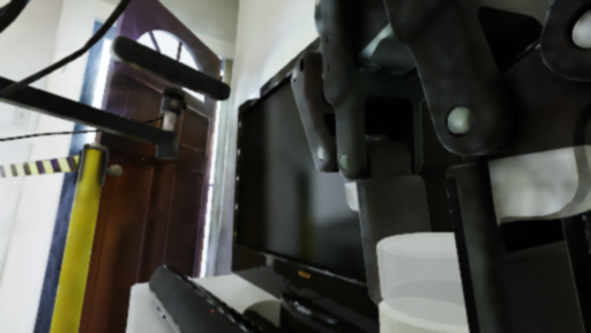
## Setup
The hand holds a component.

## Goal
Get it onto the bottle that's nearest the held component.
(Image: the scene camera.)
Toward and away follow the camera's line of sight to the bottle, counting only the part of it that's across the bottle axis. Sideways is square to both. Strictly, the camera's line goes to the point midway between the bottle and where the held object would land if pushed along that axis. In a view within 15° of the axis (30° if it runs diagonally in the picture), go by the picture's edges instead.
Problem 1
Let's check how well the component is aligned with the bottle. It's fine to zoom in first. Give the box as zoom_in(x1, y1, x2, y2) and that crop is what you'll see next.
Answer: zoom_in(320, 63, 590, 333)
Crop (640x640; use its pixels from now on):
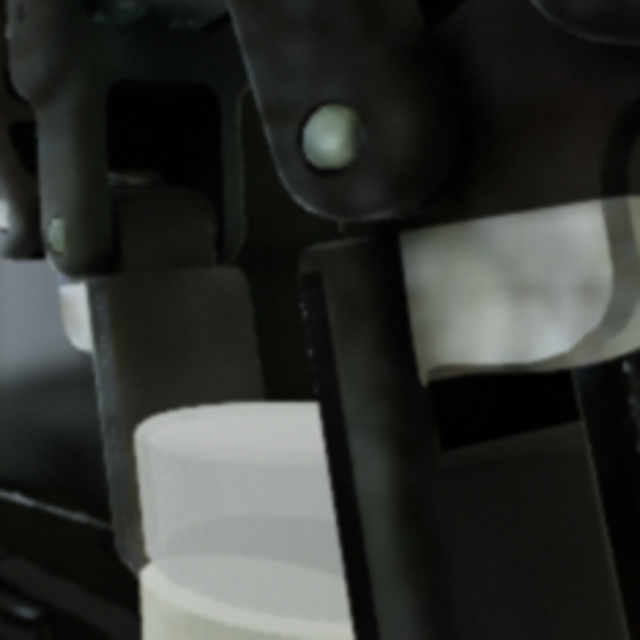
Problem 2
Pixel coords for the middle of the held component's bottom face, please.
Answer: (293, 554)
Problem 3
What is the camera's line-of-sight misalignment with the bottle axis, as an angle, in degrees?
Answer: 74 deg
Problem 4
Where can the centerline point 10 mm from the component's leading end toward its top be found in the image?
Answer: (278, 455)
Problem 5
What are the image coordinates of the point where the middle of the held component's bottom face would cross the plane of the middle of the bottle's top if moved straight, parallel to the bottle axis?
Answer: (296, 595)
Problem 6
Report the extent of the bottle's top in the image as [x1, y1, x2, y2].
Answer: [140, 553, 401, 639]
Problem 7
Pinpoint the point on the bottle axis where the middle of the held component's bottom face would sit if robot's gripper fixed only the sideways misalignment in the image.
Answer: (257, 549)
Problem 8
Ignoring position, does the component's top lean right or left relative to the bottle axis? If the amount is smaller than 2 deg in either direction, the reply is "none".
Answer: left
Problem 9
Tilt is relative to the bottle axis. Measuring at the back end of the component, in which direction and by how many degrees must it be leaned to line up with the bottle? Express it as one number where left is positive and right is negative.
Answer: -4°
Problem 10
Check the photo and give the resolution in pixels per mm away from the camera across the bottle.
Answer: 3.0
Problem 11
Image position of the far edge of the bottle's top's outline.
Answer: (260, 557)
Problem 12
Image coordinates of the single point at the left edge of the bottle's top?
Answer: (140, 569)
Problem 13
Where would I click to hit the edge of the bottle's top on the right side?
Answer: (400, 611)
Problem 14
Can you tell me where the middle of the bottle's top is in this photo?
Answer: (259, 588)
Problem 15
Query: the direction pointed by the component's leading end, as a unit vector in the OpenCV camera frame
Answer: [0.09, 0.99, -0.12]
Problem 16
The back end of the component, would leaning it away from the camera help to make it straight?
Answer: Yes
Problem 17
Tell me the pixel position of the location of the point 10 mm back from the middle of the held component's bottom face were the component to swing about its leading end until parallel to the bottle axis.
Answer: (285, 453)
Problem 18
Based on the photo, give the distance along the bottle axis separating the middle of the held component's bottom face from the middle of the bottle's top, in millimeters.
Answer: 3.9 mm
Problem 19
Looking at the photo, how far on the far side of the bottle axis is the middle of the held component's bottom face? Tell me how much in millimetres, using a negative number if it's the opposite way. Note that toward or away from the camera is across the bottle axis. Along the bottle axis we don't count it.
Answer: -0.3
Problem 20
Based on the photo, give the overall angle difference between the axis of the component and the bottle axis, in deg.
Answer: 7 deg
